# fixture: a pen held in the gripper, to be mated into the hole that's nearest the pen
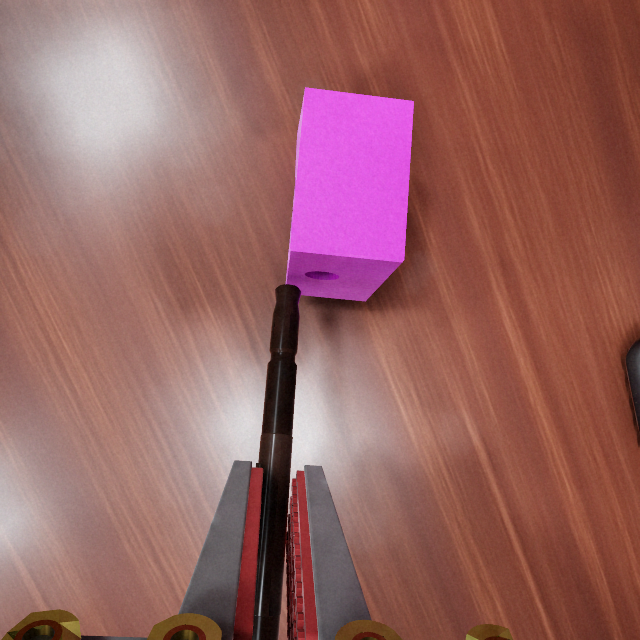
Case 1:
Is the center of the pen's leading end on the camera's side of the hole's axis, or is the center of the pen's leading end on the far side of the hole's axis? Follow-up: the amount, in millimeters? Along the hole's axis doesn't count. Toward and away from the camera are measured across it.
far side, 6.5 mm

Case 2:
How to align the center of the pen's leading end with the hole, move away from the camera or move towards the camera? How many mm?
towards, 6.5 mm

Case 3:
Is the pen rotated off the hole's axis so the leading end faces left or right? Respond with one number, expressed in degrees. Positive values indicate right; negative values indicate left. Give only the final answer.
-1

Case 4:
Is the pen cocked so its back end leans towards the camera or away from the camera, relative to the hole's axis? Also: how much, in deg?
towards, 11°

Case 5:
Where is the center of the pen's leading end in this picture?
[288, 288]

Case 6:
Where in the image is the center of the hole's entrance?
[322, 275]

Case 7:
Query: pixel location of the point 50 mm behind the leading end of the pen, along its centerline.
[275, 456]

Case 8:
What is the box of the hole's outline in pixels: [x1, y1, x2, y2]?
[304, 271, 339, 279]

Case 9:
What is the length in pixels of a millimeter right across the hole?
3.4

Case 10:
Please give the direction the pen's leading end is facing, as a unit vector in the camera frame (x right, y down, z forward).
[0.05, -0.94, 0.33]

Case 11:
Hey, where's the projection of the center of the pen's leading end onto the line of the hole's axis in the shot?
[321, 287]

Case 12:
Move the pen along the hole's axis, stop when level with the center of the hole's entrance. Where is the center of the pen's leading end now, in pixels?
[289, 277]
